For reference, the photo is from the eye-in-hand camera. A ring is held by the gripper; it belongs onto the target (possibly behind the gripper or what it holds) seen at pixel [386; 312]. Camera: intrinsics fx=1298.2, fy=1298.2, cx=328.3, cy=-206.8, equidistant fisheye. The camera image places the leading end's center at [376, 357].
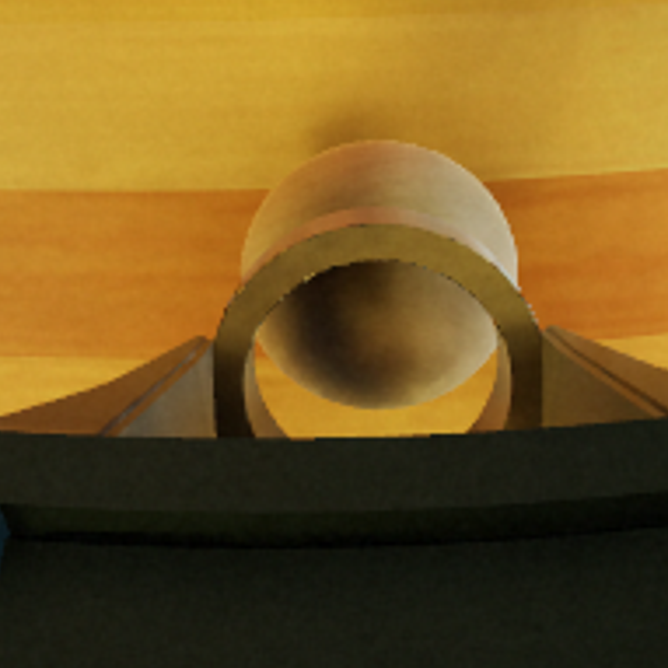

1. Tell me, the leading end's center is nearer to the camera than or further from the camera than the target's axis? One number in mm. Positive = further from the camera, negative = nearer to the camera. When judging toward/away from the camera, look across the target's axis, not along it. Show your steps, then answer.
Leading end at [376, 357], target at [386, 312]
Gap along the axis ≈ 3.2 mm
Pushed straight on, it lands at [375, 350]
Its miss has a component of 35.5 px further from the camera
Scale that way ≈ 6.99 px/mm
Offset = 35.5 / 6.99 = 5.1 mm
So: 5.1

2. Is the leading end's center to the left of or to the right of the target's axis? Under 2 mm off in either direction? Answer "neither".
left

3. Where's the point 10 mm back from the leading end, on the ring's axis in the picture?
[377, 376]

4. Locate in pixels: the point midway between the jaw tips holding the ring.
[368, 360]

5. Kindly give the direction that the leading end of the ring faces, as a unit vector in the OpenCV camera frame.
[0.02, 0.19, 0.98]

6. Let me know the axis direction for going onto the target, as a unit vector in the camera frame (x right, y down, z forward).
[-0.01, 0.12, 0.99]

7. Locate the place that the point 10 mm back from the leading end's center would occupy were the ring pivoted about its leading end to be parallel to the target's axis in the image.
[380, 382]
